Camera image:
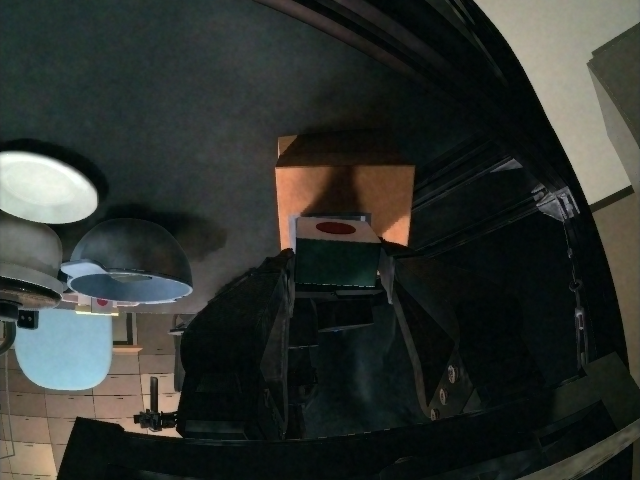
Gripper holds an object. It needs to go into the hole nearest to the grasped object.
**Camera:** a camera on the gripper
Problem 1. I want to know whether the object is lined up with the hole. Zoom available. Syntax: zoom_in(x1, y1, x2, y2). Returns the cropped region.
zoom_in(250, 180, 380, 310)
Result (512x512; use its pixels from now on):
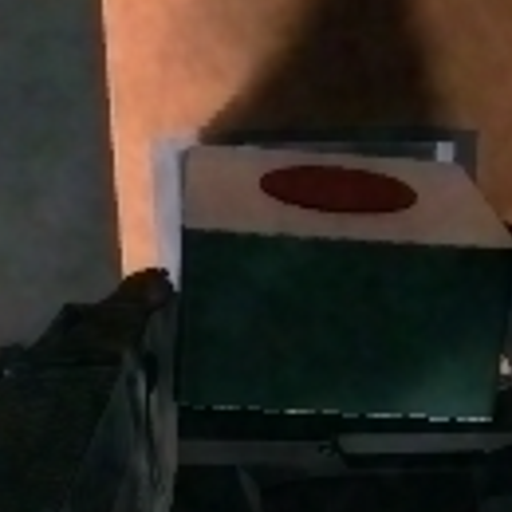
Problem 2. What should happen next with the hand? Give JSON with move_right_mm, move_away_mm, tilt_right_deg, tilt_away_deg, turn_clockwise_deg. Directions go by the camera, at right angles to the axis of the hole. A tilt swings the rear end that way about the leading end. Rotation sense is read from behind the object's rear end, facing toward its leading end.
{"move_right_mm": -0.1, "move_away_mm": 0.0, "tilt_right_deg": -1, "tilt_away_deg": 9, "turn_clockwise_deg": -6}
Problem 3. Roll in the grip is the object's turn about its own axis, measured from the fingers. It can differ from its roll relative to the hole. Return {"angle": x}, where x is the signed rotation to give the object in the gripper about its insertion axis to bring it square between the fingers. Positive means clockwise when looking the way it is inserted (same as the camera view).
{"angle": -9}
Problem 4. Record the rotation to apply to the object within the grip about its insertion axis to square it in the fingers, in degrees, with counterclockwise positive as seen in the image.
+9°
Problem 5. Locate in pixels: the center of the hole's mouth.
(315, 218)
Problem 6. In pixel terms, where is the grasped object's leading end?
(317, 226)
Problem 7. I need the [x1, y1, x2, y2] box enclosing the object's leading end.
[178, 144, 459, 305]
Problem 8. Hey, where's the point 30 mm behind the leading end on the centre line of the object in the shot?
(338, 309)
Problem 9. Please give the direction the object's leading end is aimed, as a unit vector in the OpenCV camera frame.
[-0.04, -0.31, 0.95]
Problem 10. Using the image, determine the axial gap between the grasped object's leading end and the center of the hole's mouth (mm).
3 mm
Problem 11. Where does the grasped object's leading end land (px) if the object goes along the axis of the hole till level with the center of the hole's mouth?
(316, 217)
